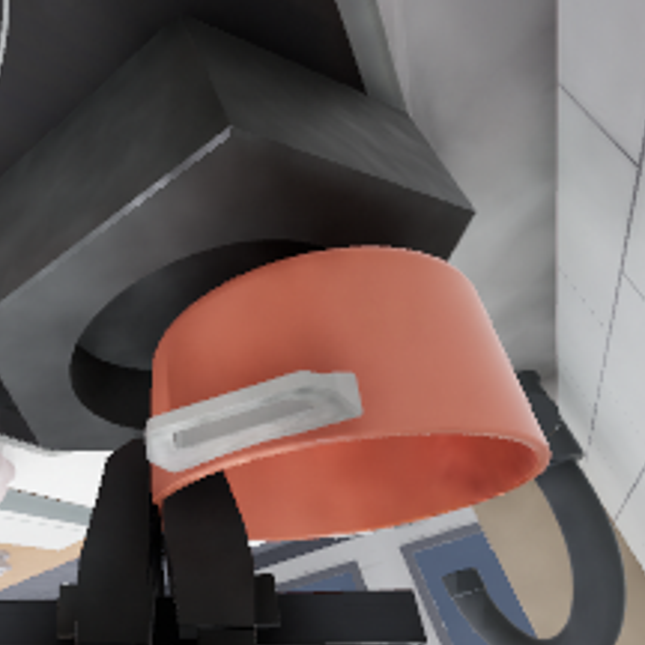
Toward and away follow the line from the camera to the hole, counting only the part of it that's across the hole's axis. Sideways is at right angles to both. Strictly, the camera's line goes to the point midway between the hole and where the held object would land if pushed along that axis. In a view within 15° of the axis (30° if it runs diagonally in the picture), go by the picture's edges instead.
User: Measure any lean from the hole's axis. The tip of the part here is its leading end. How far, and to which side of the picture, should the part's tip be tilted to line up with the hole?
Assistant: 9° to the left

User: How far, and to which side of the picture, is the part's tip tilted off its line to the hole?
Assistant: 9° to the right

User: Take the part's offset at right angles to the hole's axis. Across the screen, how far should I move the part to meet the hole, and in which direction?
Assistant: 22.0 mm to the left
